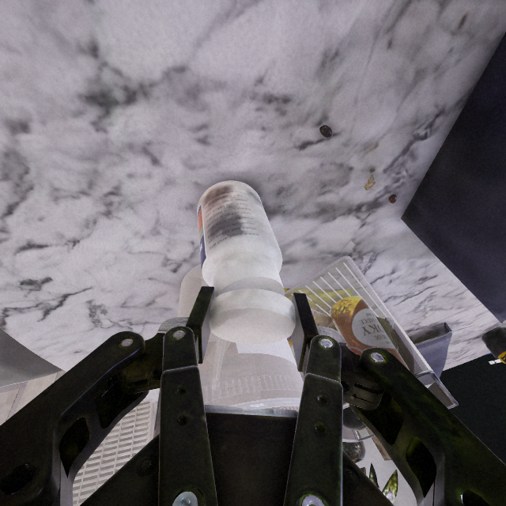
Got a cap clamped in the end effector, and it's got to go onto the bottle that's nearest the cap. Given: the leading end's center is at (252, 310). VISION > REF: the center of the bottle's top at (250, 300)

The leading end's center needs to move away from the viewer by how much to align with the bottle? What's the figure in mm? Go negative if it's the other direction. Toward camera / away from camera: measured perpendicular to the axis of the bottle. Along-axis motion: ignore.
1
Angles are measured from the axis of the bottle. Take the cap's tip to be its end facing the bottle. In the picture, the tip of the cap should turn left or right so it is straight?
left
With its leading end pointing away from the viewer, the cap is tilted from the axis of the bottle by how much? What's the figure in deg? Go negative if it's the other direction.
-4.8
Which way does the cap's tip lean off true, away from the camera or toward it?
Toward
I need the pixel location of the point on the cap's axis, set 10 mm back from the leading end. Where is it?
(251, 327)
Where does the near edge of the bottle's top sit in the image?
(245, 278)
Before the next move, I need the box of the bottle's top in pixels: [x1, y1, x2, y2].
[214, 276, 284, 320]
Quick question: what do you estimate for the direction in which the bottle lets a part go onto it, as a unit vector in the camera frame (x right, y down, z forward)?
[-0.19, -0.69, 0.70]
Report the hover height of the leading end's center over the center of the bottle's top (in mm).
7 mm
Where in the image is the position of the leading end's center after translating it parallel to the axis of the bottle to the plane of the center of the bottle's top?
(250, 299)
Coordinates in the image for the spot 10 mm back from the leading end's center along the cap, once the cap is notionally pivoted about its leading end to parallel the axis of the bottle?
(255, 326)
